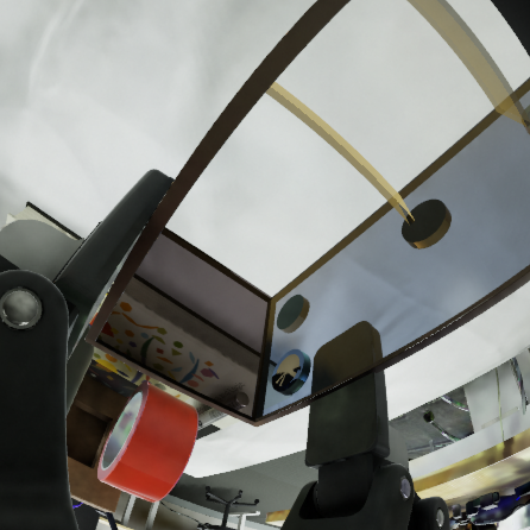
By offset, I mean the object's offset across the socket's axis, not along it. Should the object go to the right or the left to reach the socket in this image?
The right

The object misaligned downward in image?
Yes

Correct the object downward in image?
No
